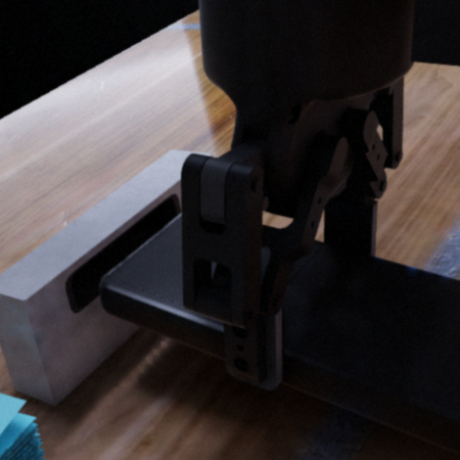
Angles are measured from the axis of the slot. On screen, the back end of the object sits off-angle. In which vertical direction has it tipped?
Down
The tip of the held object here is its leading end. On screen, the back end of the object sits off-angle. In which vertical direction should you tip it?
Up
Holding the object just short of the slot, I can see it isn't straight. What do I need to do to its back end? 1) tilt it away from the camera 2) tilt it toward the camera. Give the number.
2
